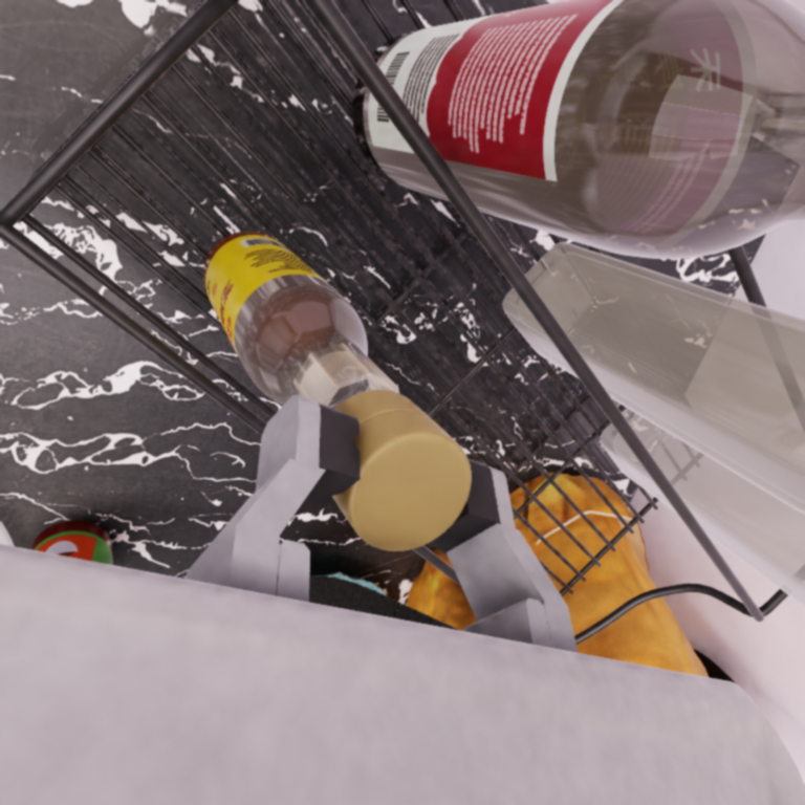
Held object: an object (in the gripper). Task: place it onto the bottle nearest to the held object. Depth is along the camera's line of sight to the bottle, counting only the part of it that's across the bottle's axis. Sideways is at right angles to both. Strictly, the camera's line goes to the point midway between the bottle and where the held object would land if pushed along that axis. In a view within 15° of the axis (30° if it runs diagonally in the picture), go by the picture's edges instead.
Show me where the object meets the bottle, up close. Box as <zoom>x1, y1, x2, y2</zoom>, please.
<zoom>280, 340, 500, 560</zoom>
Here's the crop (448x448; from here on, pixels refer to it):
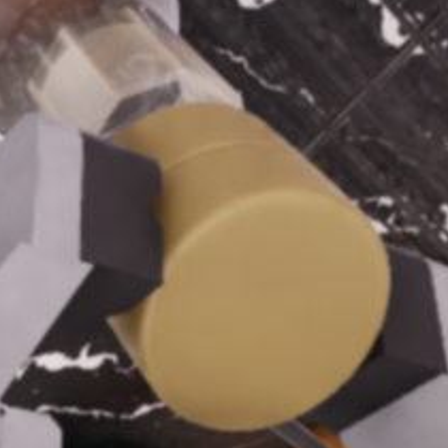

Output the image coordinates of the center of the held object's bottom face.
(185, 213)

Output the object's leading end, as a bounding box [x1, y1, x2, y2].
[68, 99, 294, 319]

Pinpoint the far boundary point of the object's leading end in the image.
(245, 289)

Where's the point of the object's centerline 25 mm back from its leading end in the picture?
(268, 311)

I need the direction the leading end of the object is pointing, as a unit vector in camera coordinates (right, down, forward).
[-0.39, -0.36, 0.85]

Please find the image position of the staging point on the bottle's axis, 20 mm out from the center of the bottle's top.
(225, 233)

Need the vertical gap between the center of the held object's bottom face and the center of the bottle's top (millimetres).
7 mm

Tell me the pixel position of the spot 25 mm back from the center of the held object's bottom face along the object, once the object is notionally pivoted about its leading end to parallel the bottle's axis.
(268, 322)

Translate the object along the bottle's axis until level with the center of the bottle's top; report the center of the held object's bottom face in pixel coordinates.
(165, 187)

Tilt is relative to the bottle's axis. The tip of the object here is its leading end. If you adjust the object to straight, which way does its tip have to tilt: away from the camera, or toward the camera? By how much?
Toward the camera, 3 degrees

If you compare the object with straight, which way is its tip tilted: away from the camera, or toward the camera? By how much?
Away from the camera, 3 degrees

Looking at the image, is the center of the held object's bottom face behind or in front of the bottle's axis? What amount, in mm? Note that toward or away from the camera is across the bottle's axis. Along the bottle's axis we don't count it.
Behind, 4 mm

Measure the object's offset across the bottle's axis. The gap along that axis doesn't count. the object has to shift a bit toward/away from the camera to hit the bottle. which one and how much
toward, 4 mm
